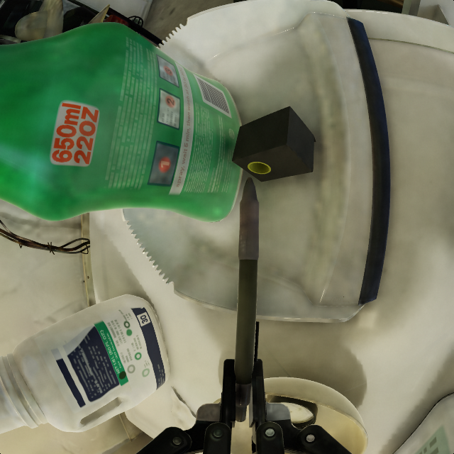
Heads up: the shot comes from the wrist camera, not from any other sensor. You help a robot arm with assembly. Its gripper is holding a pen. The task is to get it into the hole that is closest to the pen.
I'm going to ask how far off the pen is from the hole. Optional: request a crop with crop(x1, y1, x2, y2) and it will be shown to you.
crop(210, 120, 310, 220)
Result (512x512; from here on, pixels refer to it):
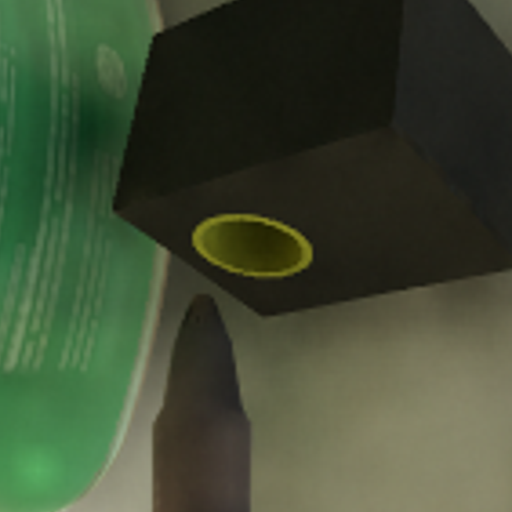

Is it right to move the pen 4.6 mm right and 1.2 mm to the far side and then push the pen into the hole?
No. Tilt the pen's tail end 9° left, pivoting on its leading end. Then make that move, and push it straight in.

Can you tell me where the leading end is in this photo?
x=202, y=299

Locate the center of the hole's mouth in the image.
x=252, y=247

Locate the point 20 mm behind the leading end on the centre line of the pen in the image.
x=202, y=462

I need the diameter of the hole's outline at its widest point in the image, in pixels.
102 px

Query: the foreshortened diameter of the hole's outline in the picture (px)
50 px

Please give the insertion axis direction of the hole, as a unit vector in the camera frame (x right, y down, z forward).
[0.20, -0.95, 0.23]

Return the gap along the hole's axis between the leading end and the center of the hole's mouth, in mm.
8.7 mm

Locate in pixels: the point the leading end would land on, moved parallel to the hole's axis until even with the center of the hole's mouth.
x=214, y=235
